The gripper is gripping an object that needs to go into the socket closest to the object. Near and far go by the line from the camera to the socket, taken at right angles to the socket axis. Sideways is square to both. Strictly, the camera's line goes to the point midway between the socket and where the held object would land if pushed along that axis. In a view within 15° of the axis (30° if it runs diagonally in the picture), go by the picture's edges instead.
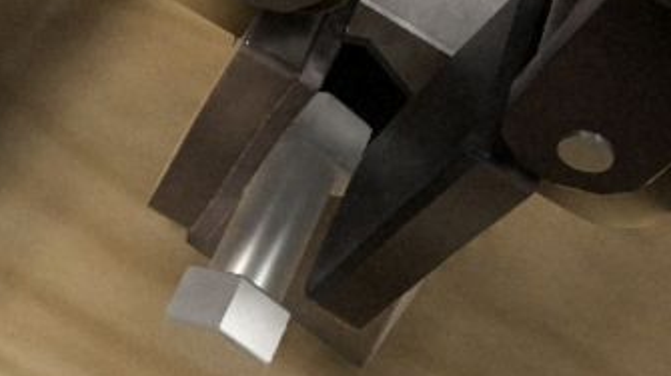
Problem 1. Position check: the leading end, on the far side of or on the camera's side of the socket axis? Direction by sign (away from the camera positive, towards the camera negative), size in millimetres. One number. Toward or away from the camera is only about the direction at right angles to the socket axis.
3
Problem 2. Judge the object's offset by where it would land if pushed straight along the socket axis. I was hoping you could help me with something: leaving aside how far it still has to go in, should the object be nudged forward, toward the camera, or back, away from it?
forward
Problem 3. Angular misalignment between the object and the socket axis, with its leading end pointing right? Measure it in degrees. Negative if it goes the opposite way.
-13.2
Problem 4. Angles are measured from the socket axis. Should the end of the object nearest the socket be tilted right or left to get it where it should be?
right
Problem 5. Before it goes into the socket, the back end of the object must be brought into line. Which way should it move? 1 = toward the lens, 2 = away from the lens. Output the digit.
1
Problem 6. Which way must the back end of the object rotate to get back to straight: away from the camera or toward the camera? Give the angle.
Toward the camera, 4.4°
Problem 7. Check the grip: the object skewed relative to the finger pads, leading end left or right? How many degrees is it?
Left, 0.1 degrees
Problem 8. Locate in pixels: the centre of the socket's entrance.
[349, 89]
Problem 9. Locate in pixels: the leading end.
[321, 119]
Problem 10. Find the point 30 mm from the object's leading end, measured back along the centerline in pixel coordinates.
[216, 342]
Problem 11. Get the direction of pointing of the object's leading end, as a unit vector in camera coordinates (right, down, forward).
[0.44, -0.73, 0.53]
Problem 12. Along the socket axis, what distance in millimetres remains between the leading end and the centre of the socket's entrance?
4 mm
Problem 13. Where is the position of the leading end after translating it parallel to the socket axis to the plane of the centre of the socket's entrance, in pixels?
[340, 98]
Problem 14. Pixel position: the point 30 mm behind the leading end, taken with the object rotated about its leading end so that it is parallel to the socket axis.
[168, 296]
